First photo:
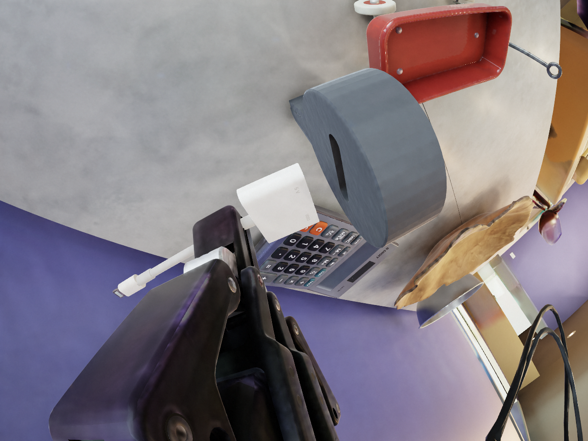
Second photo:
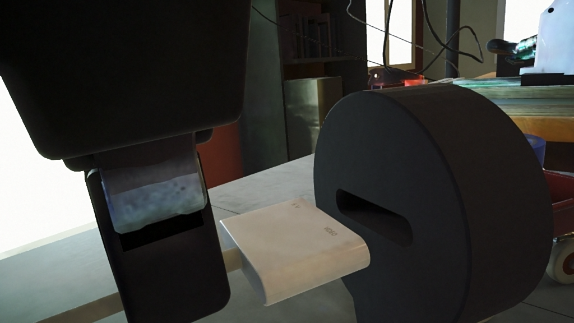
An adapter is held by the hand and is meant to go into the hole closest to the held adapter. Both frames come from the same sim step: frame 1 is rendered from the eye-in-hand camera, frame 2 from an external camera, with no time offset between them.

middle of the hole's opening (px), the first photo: (339, 170)
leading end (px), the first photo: (309, 194)
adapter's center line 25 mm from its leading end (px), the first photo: (256, 218)
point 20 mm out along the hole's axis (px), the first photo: (297, 190)
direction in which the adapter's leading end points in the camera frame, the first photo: [0.92, -0.40, -0.03]
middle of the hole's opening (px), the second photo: (368, 214)
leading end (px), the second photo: (329, 227)
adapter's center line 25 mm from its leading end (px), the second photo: (242, 255)
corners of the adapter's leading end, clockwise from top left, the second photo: (297, 194), (369, 241), (371, 272), (300, 217)
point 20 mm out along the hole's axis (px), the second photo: (308, 229)
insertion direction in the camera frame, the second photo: [0.92, -0.16, 0.37]
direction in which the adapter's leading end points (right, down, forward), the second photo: [0.90, -0.22, 0.36]
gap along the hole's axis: 16 mm
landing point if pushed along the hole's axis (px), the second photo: (376, 215)
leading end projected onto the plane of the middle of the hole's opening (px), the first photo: (342, 179)

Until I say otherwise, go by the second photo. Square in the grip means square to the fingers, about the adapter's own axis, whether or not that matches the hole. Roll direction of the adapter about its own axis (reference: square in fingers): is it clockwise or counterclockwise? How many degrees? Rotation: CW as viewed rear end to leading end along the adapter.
clockwise, 4°

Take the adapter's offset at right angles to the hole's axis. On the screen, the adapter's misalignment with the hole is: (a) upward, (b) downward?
(b) downward

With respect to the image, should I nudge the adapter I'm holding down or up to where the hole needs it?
up

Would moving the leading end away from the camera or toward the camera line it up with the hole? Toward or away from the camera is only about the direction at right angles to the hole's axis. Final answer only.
away

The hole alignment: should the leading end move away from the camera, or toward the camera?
away

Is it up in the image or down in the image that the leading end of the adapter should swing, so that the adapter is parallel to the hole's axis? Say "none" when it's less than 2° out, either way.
down

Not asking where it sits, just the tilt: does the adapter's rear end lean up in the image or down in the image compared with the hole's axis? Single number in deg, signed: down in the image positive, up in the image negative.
4

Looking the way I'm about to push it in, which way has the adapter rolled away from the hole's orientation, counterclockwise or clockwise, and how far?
Clockwise, 3°.

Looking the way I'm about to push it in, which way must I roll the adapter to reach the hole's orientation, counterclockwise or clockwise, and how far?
Counterclockwise, 3°.

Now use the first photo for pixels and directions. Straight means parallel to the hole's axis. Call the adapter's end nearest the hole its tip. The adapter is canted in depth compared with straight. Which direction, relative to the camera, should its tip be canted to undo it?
Away from the camera

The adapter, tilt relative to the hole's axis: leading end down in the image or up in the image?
down

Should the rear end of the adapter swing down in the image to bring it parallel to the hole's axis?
yes
